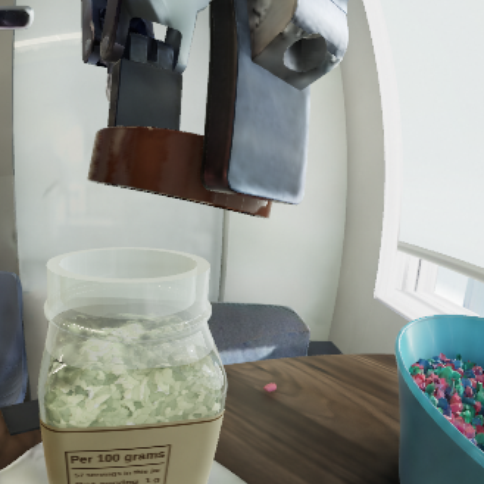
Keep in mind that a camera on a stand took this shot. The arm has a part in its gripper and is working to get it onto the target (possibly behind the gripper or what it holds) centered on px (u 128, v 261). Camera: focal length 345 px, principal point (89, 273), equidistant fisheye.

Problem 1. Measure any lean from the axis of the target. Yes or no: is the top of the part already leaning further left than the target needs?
no
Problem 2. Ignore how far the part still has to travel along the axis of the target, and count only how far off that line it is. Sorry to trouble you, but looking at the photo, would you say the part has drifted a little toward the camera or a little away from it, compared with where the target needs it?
away
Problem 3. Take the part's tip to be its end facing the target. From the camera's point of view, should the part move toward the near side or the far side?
Toward the near side.
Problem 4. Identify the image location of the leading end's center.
(178, 198)
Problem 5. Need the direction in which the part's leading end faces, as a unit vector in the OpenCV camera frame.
[-0.16, 0.95, 0.25]
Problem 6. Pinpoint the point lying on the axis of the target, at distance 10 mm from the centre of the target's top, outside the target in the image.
(128, 217)
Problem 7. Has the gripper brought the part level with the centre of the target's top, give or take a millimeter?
No
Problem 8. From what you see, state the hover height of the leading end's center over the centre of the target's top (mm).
14 mm
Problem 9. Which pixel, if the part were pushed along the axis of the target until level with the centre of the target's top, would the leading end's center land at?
(177, 256)
